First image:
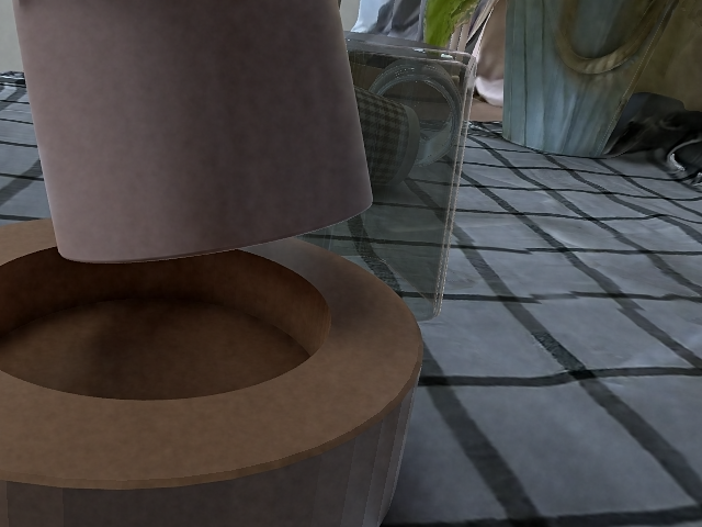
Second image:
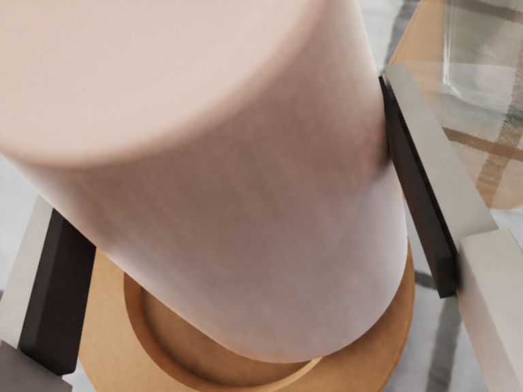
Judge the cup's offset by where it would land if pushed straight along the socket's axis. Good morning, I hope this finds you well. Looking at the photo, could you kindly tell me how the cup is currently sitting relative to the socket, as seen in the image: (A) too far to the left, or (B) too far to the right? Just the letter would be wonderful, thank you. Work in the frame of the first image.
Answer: B
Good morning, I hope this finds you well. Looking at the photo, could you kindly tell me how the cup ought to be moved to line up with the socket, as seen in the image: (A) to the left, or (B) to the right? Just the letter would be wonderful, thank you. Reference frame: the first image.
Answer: A
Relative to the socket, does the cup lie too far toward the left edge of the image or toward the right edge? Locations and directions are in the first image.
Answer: It lies too far toward the right edge.
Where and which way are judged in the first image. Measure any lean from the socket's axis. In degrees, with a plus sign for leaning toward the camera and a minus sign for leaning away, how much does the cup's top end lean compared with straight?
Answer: -11°
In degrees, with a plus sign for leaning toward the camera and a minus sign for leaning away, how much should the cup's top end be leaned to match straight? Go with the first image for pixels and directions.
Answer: +11°
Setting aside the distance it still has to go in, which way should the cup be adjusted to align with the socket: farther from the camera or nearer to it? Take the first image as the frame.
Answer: Nearer
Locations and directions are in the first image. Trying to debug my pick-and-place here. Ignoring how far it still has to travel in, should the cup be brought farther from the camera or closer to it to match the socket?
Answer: Closer
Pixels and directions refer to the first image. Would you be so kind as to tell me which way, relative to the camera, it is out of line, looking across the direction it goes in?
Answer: Away from the camera
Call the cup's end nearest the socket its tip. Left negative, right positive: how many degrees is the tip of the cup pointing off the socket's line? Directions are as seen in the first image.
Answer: 14°
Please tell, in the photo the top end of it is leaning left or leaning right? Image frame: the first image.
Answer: left
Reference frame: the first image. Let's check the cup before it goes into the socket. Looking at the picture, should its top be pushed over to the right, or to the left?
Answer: Right
